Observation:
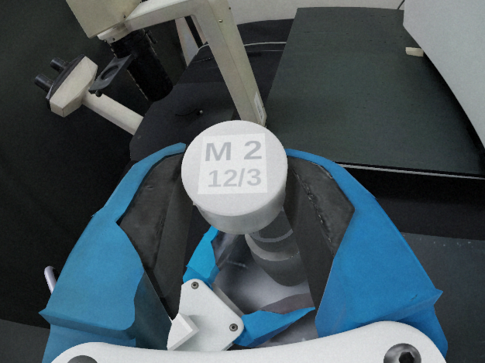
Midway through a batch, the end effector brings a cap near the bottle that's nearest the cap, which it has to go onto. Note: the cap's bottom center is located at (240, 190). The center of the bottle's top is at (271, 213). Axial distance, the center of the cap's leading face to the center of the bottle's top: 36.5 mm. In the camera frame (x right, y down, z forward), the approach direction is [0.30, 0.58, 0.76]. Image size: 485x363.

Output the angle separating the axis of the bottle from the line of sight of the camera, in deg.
24°

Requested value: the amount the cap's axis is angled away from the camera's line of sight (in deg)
22°

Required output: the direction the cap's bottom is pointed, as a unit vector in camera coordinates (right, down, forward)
[0.15, 0.50, 0.86]

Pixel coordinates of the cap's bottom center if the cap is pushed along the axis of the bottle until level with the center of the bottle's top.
(256, 218)

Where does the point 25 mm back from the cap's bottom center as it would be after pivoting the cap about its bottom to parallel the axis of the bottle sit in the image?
(223, 159)

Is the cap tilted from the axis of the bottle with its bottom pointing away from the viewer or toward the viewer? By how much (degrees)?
Away, 9°

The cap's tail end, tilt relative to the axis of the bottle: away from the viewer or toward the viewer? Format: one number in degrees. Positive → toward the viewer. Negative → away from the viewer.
9

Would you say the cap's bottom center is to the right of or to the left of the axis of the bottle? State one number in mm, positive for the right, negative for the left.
-9.2

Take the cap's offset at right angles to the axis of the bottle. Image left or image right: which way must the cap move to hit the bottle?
Image right
